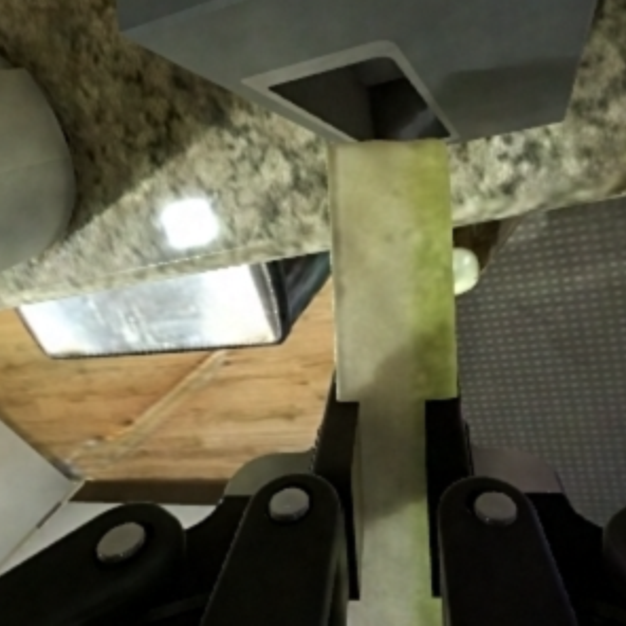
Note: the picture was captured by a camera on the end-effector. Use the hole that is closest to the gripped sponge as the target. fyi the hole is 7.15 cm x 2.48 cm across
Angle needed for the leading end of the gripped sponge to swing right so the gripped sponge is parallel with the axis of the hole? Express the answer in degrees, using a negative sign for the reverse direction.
-6
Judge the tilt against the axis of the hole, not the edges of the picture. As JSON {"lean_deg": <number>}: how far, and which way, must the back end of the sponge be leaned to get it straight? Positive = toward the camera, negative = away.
{"lean_deg": 5}
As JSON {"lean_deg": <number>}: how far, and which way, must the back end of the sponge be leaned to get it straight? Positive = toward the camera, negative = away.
{"lean_deg": 5}
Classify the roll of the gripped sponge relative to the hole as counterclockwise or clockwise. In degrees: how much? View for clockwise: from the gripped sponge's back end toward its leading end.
clockwise, 16°
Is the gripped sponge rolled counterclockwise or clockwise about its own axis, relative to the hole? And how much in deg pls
clockwise, 16°
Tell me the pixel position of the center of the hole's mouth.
[381, 117]
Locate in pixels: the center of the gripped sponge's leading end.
[386, 157]
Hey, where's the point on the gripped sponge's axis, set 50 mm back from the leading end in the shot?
[396, 361]
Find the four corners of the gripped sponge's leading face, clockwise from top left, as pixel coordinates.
[324, 139], [447, 132], [421, 168], [352, 172]
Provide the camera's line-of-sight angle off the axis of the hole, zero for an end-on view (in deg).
74°
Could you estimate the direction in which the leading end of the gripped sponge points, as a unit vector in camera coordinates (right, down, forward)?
[-0.05, -1.00, -0.01]
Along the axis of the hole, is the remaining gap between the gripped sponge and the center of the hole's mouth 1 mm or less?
no
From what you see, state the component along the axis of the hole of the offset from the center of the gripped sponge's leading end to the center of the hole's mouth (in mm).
10.6 mm
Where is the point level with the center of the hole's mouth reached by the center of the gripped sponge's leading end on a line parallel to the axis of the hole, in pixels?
[380, 116]
